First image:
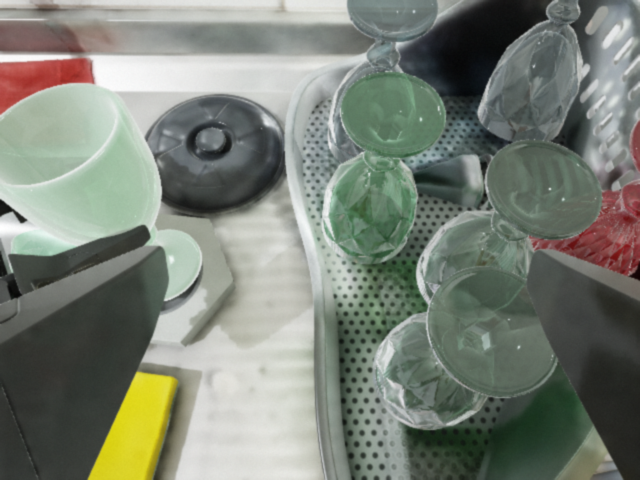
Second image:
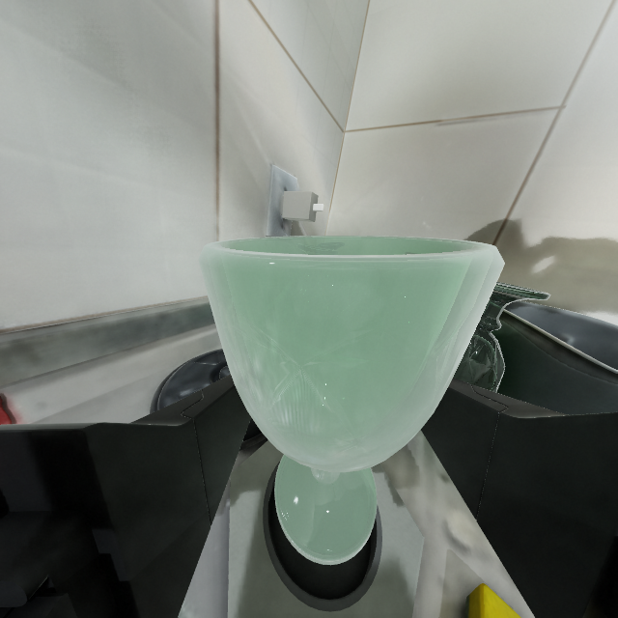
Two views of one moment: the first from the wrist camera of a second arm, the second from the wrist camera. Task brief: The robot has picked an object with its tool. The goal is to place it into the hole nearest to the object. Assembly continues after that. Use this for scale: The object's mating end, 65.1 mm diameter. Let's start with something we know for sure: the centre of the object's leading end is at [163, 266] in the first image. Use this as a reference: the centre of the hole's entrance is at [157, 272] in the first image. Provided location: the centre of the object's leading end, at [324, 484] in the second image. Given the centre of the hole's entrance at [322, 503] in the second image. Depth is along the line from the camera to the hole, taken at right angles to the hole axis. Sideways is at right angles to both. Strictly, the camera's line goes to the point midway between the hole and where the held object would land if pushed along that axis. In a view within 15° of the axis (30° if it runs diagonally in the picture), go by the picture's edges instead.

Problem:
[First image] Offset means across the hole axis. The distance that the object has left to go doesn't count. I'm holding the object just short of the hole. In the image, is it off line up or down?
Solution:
up
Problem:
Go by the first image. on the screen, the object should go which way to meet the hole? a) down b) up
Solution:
a
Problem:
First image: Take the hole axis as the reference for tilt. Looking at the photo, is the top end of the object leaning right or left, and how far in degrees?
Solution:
Left, 7.6°
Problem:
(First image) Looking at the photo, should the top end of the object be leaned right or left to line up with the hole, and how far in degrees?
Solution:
Right, 7.6°
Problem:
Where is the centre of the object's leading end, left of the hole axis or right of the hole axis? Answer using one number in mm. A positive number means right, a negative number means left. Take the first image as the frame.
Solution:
6.0
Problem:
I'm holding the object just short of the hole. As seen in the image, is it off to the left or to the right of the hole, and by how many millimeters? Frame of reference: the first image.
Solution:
To the right, 6.0 mm
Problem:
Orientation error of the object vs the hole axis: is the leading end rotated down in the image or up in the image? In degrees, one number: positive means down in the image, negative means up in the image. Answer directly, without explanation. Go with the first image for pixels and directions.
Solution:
6.7
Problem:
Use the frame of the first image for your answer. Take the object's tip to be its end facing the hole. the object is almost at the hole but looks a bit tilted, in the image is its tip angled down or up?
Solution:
its tip is angled down.
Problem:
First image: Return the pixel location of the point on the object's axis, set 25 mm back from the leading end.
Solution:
[150, 250]
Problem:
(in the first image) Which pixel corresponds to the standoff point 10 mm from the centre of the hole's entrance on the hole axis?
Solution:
[154, 268]
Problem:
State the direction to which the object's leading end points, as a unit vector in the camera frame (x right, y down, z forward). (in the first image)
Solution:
[0.11, 0.52, 0.84]
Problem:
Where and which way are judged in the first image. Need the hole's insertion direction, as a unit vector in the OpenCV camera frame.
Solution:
[-0.02, 0.42, 0.91]
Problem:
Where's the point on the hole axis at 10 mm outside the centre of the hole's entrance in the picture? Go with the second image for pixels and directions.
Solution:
[325, 494]
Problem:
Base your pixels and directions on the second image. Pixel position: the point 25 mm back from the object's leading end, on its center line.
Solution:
[325, 462]
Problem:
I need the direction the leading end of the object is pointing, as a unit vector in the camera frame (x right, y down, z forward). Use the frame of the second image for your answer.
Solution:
[0.01, 0.92, 0.40]
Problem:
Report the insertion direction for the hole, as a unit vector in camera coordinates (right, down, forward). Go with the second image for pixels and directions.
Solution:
[-0.17, 0.92, 0.36]
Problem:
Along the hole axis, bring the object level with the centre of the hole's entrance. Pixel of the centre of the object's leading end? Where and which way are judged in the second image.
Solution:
[322, 489]
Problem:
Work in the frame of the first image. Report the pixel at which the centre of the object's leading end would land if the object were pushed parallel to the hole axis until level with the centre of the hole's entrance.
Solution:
[165, 269]
